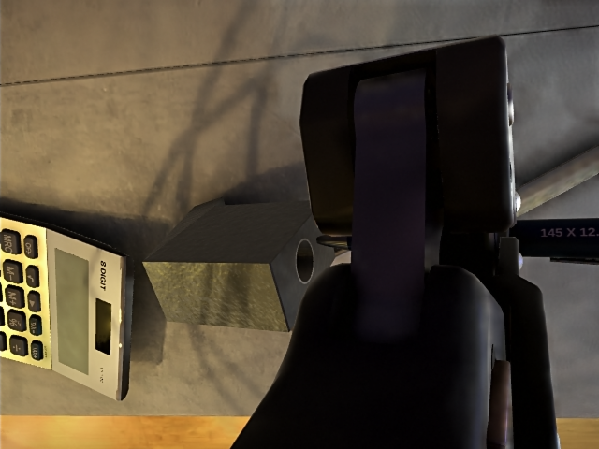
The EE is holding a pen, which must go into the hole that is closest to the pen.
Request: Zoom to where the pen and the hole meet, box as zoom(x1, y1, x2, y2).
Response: zoom(230, 160, 370, 300)
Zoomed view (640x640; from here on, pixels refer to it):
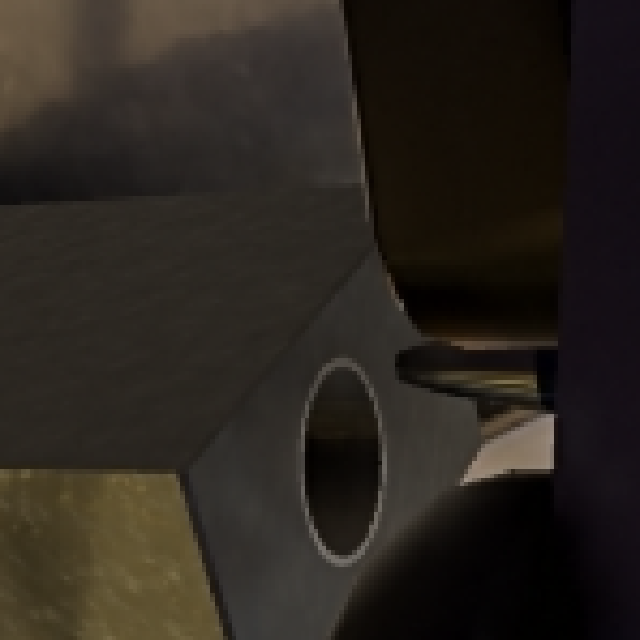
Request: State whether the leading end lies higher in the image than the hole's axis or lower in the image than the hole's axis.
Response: Higher
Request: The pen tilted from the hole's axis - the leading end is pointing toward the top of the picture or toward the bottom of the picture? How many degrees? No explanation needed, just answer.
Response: Up, 0.1°
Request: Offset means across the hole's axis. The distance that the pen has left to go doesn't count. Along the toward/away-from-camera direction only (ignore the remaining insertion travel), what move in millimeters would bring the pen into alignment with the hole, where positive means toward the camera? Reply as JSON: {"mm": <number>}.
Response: {"mm": 2.5}
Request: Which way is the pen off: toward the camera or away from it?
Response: Away from the camera, 2.5 mm.
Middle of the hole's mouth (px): (344, 461)
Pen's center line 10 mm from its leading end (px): (509, 365)
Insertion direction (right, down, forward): [-0.90, 0.03, 0.44]
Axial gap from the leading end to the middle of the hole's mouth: 0.0045 m
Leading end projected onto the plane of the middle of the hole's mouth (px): (355, 367)
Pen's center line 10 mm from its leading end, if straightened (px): (509, 364)
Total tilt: 1.0°
